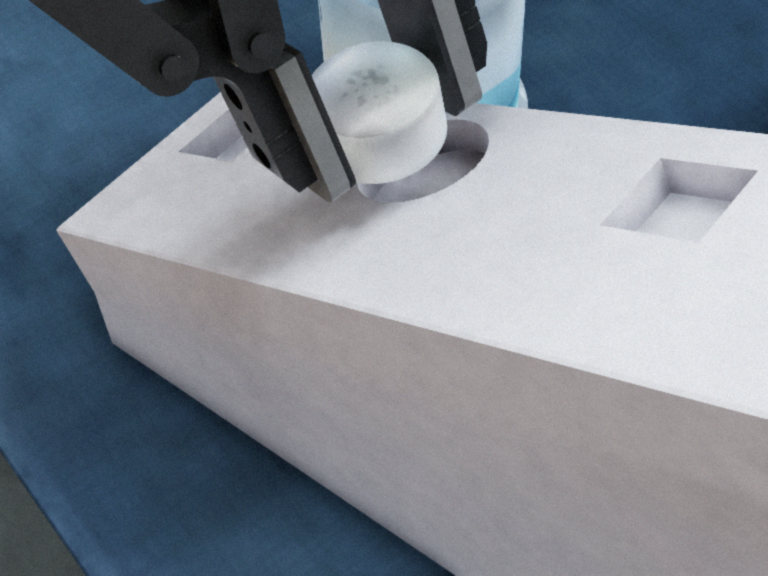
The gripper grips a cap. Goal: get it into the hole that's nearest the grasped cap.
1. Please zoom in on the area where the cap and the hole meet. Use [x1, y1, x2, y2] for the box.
[260, 0, 600, 340]
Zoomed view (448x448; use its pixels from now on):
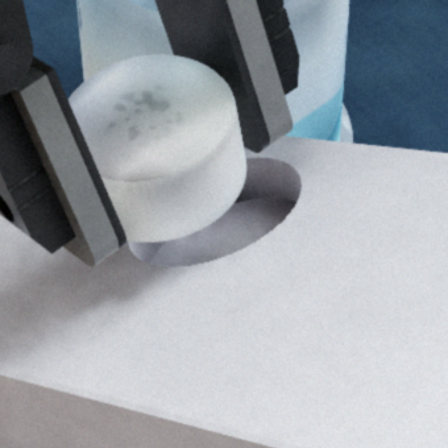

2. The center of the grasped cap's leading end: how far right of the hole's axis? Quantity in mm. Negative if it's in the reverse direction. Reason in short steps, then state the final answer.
Leading end at x=159, y=176, hole at x=213, y=210
Gap along the axis ≈ 11.6 mm
Pushed straight in, it lands at x=183, y=231
Its miss has a component of 36.1 px left
Scale that way ≈ 5.72 px/mm
Offset = 36.1 / 5.72 = 6.3 mm
Answer: -6.3

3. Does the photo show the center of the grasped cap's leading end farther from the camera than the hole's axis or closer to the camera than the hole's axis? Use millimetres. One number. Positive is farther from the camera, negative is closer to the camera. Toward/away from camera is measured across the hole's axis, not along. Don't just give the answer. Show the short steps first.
Leading end at x=159, y=176, hole at x=213, y=210
Gap along the axis ≈ 11.6 mm
Pushed straight in, it lands at x=183, y=231
Its miss has a component of 7.4 px closer to the camera
Scale that way ≈ 2.78 px/mm
Offset = 7.4 / 2.78 = 2.7 mm
Answer: -2.7

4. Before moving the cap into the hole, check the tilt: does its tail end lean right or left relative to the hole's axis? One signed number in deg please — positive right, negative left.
7

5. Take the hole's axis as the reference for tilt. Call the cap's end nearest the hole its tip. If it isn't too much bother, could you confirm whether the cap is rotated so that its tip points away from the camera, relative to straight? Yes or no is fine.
Yes
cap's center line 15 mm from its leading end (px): x=145, y=114
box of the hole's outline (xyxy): [128, 157, 301, 266]
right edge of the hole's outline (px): x=298, y=174
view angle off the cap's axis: 45°
